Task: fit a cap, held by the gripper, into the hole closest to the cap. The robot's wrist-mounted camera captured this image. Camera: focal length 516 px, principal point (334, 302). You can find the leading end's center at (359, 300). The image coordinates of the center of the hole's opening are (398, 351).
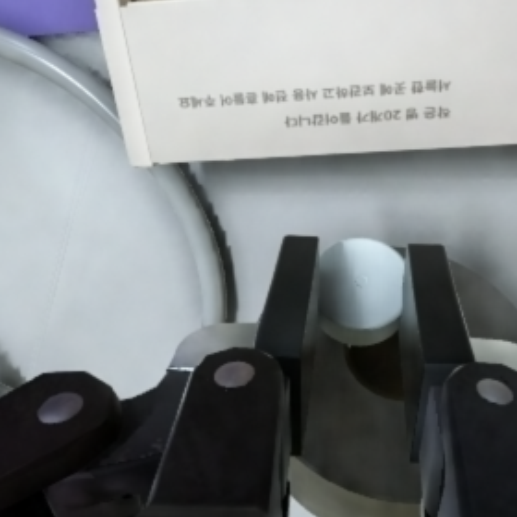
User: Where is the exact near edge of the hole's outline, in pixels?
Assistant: (390, 395)

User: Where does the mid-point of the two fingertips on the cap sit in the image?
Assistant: (361, 283)

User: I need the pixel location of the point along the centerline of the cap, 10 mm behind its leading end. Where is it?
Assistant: (361, 281)

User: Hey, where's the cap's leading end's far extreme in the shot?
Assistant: (369, 258)

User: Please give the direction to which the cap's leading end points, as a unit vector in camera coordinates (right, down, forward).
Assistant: [0.00, 0.39, 0.92]

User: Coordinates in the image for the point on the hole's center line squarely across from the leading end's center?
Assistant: (408, 316)

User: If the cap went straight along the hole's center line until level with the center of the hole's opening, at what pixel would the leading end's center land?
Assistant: (354, 336)

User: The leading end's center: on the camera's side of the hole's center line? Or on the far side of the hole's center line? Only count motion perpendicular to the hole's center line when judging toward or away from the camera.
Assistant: Far side

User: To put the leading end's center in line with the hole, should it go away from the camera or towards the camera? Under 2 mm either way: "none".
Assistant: none

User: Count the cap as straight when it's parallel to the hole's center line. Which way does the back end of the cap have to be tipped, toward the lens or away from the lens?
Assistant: Away from the lens

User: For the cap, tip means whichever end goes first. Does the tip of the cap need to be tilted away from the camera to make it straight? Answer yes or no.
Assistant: no
